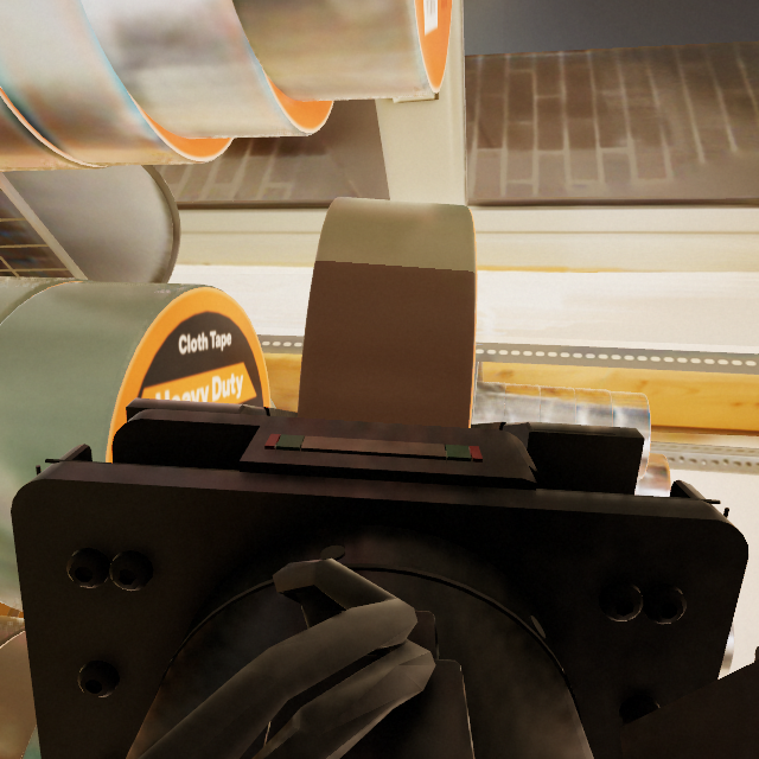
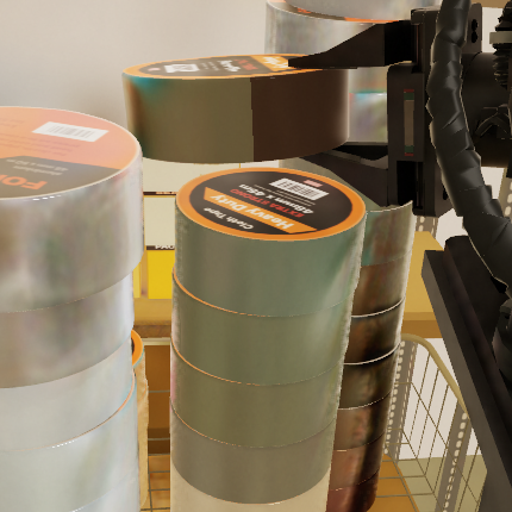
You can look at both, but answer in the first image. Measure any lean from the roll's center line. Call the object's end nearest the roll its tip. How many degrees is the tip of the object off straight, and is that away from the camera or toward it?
10°, toward the camera
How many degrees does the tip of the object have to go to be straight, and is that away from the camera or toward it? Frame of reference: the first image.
10°, away from the camera
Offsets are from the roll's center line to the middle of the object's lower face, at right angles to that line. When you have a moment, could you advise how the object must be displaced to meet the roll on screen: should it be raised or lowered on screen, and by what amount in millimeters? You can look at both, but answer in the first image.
Lowered, 27.4 mm
